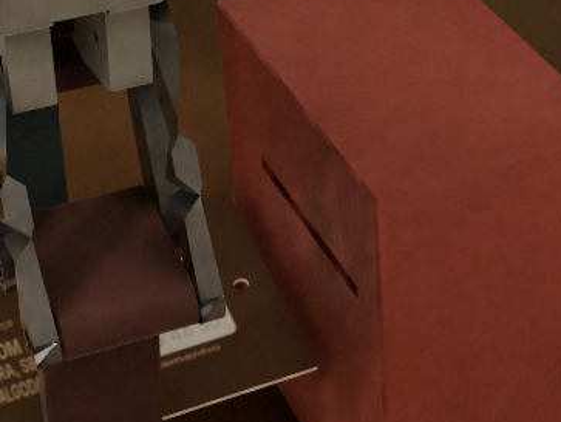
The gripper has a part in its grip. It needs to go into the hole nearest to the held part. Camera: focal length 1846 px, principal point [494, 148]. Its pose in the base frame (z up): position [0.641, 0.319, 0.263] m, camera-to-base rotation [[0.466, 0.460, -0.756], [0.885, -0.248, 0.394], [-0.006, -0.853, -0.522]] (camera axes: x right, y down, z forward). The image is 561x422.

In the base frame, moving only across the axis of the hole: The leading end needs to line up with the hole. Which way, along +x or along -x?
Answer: +x
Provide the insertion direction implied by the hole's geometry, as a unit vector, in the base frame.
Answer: [0.03, 1.00, 0.00]
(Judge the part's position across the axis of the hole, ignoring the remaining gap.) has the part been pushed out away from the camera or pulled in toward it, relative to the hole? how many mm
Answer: pushed out away from the camera, 27 mm
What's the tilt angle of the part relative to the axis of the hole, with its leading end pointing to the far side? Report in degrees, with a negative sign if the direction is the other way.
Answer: 0
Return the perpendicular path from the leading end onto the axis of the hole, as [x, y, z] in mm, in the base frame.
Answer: [16.6, -0.5, 22.4]
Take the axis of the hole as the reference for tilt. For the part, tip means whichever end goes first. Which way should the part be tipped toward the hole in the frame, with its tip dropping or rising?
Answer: dropping
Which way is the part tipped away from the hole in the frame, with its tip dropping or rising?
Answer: rising
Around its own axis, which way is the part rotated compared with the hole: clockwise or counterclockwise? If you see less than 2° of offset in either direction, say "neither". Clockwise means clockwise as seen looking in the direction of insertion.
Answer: clockwise
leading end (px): [270, 277]
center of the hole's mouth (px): [307, 223]
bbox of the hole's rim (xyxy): [261, 156, 358, 299]
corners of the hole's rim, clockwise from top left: [261, 156], [357, 287], [358, 299], [262, 167]
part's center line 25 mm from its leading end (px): [156, 312]
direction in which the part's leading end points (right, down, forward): [0.89, -0.26, 0.38]
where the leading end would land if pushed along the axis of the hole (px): [284, 273]
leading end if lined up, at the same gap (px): [292, 228]
